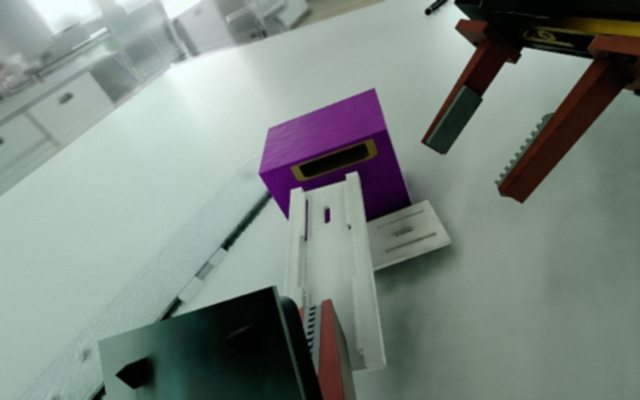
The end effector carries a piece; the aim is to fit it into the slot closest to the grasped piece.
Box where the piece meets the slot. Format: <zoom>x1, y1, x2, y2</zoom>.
<zoom>210, 80, 460, 330</zoom>
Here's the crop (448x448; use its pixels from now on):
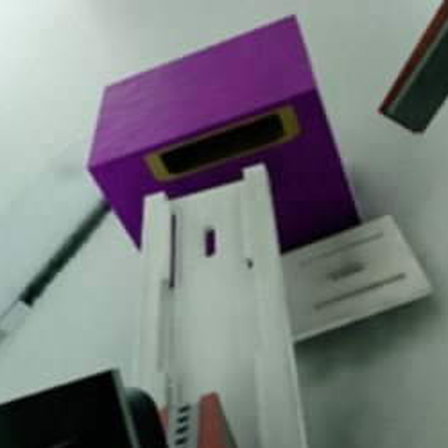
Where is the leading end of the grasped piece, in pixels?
(206, 187)
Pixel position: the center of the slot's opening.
(222, 146)
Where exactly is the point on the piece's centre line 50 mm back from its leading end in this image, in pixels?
(210, 308)
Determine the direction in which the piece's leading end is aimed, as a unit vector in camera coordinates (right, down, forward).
[-0.01, -0.68, 0.73]
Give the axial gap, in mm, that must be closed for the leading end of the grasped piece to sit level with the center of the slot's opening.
22.0 mm
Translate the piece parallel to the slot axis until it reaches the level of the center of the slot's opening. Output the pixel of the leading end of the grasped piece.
(205, 149)
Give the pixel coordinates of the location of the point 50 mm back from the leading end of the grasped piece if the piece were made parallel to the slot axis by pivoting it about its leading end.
(208, 299)
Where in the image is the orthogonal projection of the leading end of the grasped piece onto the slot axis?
(224, 183)
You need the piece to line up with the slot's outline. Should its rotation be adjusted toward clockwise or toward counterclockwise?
It should be adjusted toward counterclockwise.
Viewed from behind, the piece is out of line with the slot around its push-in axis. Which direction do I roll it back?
Counterclockwise
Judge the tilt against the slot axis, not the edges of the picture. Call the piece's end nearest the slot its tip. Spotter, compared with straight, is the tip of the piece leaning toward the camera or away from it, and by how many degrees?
Toward the camera, 4°
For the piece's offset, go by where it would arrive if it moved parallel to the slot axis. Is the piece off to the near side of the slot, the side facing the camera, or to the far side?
far
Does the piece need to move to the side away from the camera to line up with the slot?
No
